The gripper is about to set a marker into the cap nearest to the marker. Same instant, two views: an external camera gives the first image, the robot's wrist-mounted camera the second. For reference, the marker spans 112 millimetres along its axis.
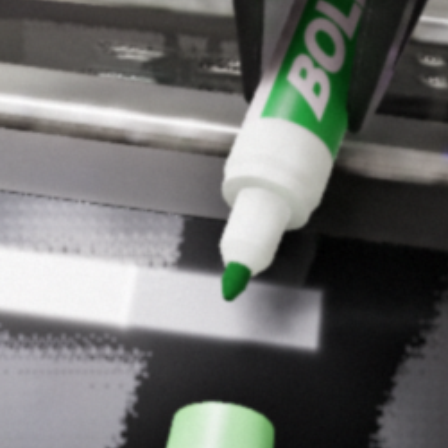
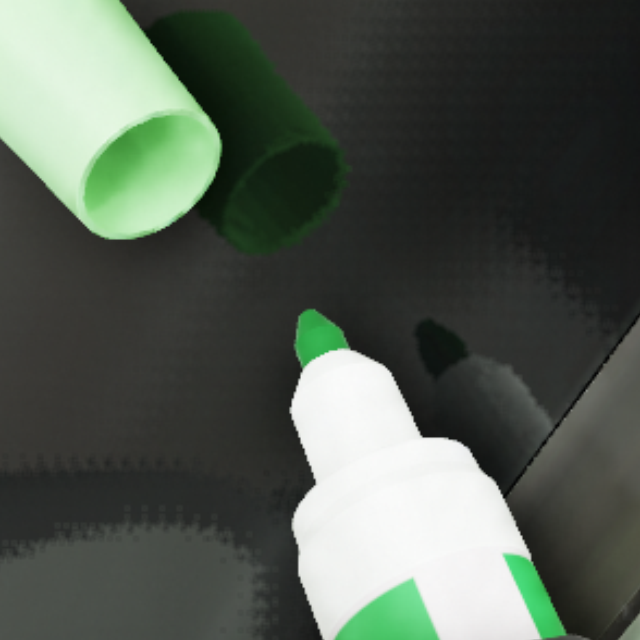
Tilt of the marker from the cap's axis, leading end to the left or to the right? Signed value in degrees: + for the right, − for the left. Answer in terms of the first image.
-12
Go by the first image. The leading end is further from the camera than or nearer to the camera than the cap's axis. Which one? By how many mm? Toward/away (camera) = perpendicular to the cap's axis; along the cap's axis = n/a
1.2 mm further
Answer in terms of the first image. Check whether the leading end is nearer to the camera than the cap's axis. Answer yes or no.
No
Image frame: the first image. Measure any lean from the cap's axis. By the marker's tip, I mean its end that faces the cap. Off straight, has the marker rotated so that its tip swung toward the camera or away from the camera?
Away from the camera
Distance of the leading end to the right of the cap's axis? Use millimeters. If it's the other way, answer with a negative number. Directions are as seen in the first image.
-2.2
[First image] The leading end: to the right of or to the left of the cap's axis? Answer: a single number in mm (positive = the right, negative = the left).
-2.2
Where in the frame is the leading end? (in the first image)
[227, 299]
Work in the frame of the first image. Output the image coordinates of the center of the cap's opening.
[223, 426]
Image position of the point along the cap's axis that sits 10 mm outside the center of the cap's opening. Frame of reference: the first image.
[231, 370]
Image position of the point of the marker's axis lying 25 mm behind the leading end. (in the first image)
[275, 175]
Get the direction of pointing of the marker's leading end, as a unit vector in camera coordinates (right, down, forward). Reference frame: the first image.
[-0.33, 0.90, -0.30]
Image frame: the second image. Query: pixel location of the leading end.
[307, 314]
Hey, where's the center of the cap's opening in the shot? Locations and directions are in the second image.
[151, 175]
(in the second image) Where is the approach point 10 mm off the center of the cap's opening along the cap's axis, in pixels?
[205, 238]
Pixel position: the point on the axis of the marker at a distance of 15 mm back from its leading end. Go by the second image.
[366, 452]
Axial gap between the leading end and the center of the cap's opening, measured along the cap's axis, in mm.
23.8 mm
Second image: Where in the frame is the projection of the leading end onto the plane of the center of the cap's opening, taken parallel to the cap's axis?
[170, 158]
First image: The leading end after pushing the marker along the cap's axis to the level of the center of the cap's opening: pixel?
[209, 427]
